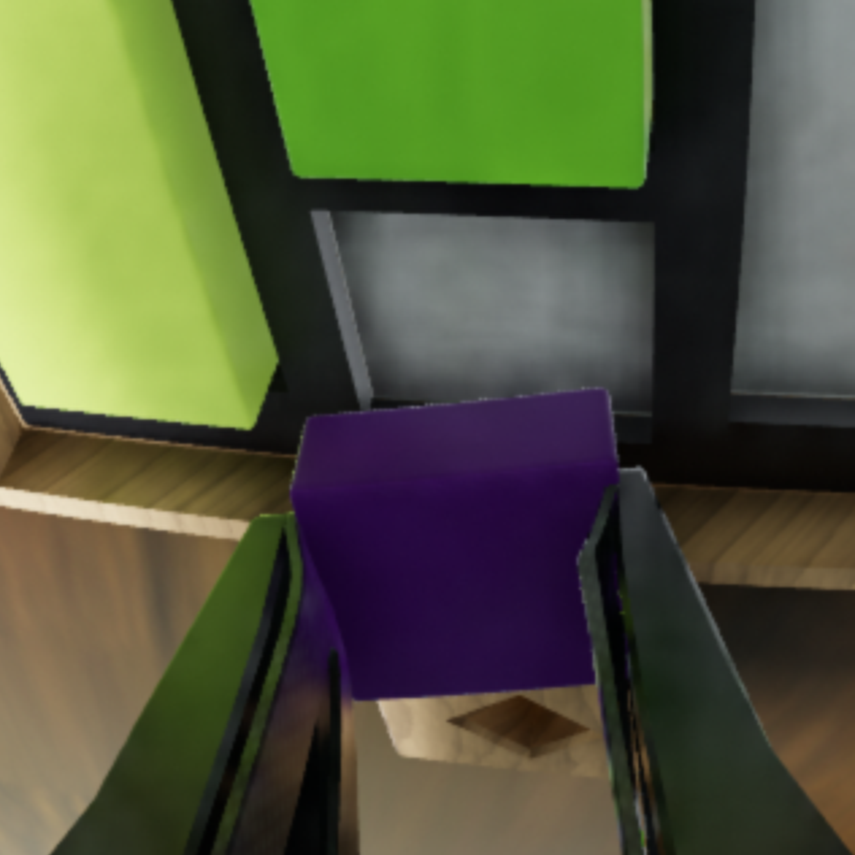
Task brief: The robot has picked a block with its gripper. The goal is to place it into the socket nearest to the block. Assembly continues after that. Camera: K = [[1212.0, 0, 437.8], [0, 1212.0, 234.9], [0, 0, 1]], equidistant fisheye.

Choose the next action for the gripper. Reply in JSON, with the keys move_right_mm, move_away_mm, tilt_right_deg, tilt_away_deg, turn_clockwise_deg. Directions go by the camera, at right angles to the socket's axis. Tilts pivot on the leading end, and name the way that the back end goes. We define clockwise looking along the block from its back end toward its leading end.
{"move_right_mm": -1.8, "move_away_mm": -12.6, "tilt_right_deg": -6, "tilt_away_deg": 16, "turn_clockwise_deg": 4}

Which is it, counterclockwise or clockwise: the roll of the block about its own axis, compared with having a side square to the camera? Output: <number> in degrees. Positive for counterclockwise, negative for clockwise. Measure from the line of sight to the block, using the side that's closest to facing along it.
9

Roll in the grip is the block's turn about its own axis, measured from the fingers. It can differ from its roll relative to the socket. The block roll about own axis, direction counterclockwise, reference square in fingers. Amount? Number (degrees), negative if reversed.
-1
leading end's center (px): x=475, y=514
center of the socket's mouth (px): x=493, y=335
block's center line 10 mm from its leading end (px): x=472, y=588
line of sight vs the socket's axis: 48°
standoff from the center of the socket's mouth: 11 mm
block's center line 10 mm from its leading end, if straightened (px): x=456, y=605
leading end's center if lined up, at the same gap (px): x=472, y=432
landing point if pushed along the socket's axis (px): x=494, y=421
